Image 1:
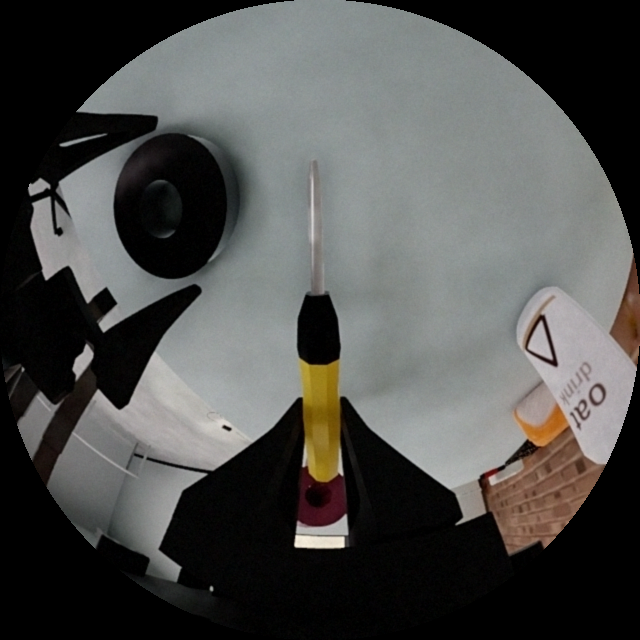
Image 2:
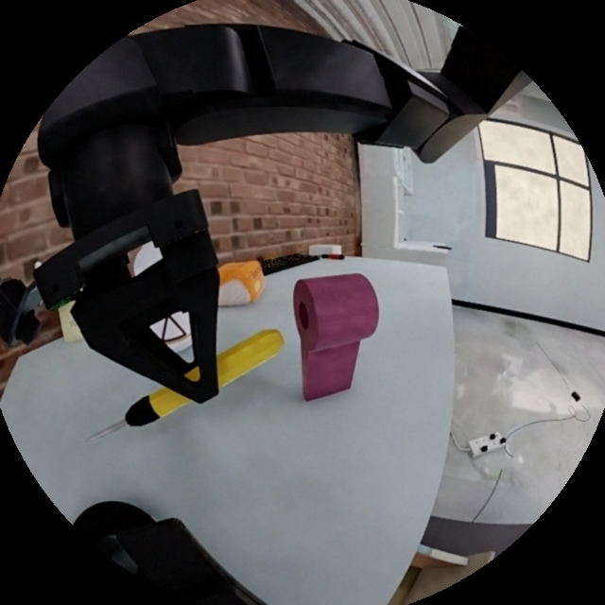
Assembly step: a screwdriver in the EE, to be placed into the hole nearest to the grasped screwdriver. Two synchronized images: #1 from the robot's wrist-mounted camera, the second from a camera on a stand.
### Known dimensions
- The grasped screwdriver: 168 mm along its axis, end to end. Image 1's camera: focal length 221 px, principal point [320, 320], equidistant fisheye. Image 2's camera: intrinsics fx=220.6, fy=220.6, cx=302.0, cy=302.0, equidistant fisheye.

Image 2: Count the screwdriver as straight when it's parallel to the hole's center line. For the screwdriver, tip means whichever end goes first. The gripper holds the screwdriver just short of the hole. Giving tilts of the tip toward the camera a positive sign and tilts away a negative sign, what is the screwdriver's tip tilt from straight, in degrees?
-8°

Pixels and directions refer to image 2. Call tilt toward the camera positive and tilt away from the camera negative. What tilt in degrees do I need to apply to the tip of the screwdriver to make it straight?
+8°

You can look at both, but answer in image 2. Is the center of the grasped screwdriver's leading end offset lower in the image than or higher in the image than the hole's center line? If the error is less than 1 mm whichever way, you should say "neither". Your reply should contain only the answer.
lower

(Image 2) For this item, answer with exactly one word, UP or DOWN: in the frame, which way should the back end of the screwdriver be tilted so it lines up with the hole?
UP

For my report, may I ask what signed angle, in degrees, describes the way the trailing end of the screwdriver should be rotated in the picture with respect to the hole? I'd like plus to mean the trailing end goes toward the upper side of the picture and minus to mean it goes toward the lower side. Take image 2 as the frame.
+19°

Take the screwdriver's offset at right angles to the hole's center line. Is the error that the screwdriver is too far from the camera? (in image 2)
Yes
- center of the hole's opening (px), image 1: [318, 495]
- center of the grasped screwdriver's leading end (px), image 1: [324, 474]
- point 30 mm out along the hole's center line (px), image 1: [330, 487]
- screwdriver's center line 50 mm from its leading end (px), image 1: [322, 430]
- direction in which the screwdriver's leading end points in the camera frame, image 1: [0.03, 0.93, 0.37]
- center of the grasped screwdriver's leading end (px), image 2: [279, 336]
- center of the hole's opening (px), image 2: [303, 315]
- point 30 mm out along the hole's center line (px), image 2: [259, 323]
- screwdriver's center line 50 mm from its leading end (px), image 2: [215, 373]
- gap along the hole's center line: 17.7 mm
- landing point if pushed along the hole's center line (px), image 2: [304, 331]
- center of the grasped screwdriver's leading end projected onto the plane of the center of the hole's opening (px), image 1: [318, 480]

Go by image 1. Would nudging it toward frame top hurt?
Yes

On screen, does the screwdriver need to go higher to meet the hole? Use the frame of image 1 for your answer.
No
